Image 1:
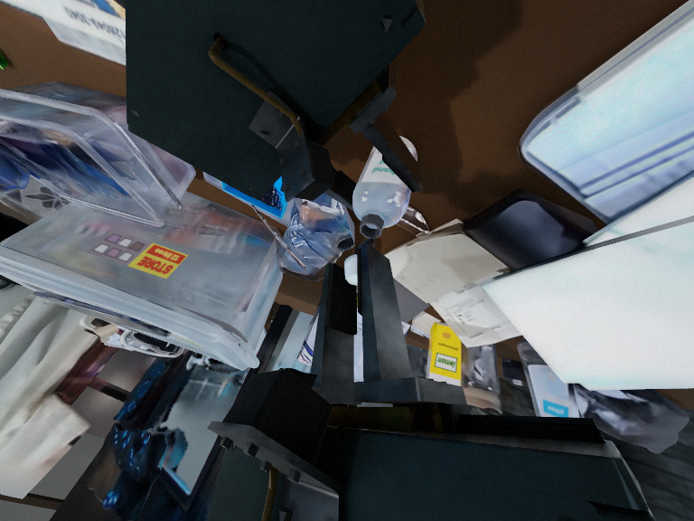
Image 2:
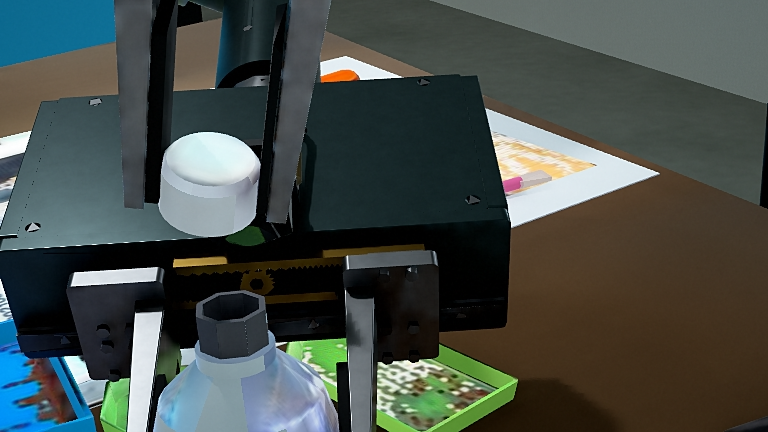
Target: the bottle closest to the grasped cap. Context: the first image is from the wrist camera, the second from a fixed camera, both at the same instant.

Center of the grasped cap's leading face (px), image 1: (360, 261)
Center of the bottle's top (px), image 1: (370, 231)
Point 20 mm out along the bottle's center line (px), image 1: (363, 252)
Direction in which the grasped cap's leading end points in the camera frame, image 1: [-0.06, -0.87, 0.50]
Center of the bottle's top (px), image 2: (230, 306)
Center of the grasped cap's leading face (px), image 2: (208, 204)
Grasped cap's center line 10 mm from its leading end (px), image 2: (210, 169)
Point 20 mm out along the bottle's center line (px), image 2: (221, 228)
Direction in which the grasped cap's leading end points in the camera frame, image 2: [-0.14, 0.76, 0.64]
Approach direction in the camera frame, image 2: [0.05, 0.92, 0.39]
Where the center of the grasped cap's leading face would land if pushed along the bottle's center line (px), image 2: (221, 310)
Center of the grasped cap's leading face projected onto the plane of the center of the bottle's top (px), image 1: (369, 233)
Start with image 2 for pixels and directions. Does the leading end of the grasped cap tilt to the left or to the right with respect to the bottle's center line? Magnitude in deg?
Left, 8°
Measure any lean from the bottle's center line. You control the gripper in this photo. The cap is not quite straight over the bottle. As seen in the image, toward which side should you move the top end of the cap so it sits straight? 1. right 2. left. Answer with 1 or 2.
2
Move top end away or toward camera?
away
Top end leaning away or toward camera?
toward
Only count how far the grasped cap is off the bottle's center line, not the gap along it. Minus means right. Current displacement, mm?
2.2 mm
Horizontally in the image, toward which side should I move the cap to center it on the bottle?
The right.
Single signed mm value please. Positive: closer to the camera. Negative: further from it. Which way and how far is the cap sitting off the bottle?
1.2
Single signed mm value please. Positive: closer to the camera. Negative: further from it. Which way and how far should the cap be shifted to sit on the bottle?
-1.2
